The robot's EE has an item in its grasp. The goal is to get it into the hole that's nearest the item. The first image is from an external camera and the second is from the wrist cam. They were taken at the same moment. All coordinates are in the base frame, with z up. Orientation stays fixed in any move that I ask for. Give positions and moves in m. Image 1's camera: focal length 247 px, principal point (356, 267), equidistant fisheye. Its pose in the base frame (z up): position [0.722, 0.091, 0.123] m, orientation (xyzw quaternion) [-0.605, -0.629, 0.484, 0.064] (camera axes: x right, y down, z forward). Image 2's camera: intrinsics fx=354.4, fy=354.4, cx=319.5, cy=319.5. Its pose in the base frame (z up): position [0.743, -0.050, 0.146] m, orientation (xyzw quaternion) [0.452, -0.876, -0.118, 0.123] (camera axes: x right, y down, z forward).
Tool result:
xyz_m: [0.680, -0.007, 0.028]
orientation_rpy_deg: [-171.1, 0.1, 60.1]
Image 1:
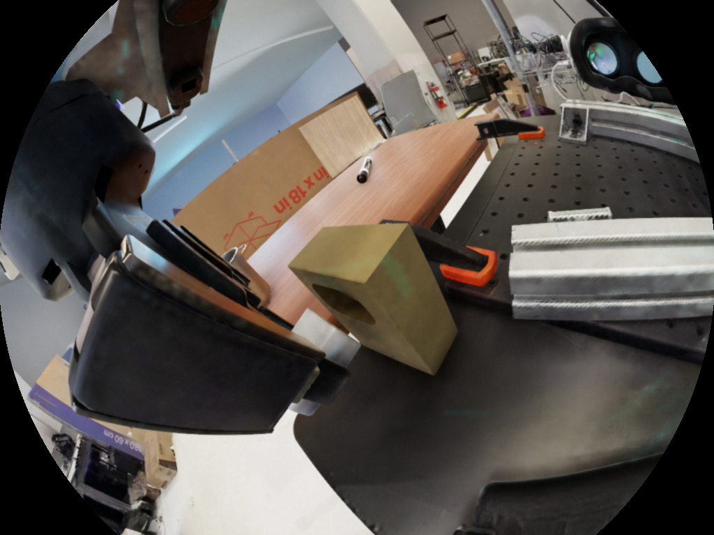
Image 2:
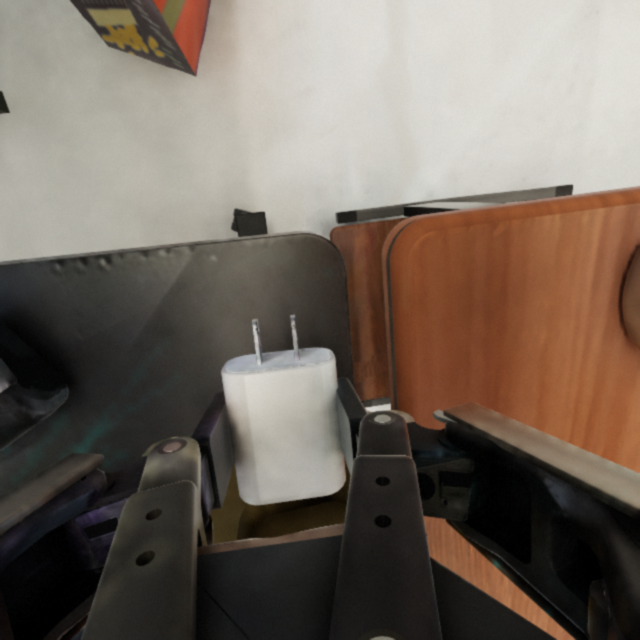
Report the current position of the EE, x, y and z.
[0.680, -0.007, 0.028]

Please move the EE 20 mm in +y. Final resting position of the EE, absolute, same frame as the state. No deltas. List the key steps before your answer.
Now at [0.680, -0.007, 0.028]
Move by [0.000, 0.020, 0.000]
x: 0.680 + 0.000 = 0.680
y: -0.007 + 0.020 = 0.013
z: 0.028 + 0.000 = 0.028
=> [0.680, 0.013, 0.028]
